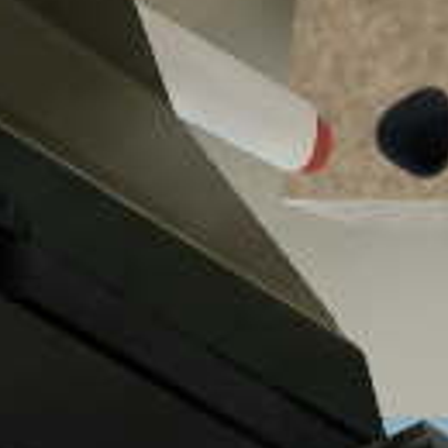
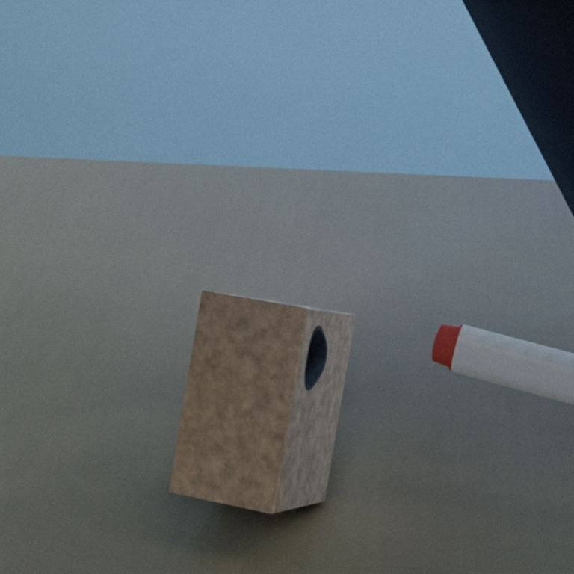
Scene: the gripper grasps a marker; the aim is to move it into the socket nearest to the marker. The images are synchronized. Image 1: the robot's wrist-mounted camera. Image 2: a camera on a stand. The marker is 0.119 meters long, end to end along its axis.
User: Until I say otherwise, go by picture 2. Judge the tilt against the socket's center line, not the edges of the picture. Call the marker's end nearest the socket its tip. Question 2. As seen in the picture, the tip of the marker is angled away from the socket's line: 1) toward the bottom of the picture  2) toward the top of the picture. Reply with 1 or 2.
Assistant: 2
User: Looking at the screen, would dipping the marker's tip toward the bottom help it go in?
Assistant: Yes
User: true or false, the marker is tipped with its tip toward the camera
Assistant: true
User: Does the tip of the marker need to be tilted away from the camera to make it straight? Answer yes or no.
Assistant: yes
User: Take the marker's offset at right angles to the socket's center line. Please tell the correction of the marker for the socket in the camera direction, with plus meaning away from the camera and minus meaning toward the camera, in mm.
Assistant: -3 mm
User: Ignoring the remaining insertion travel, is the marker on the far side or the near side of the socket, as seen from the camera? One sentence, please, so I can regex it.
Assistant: It is on the far side.
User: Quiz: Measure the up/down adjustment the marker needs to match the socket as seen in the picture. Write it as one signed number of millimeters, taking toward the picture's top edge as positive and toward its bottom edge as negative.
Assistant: -10 mm
